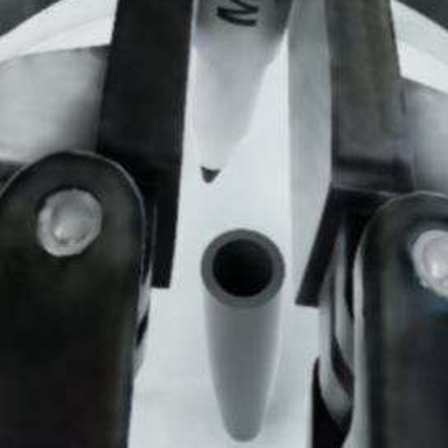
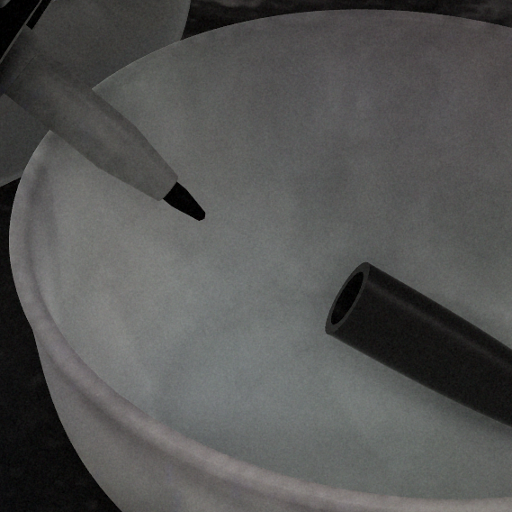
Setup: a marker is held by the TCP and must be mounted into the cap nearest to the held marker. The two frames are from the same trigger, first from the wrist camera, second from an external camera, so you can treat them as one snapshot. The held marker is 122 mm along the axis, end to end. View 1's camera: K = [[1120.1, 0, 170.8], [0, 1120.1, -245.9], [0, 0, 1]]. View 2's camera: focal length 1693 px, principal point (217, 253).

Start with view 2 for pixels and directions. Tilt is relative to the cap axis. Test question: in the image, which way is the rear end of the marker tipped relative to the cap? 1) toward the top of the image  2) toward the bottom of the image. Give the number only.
1
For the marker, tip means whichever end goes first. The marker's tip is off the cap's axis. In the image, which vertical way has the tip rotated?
Down
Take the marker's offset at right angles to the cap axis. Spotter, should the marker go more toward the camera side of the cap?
No
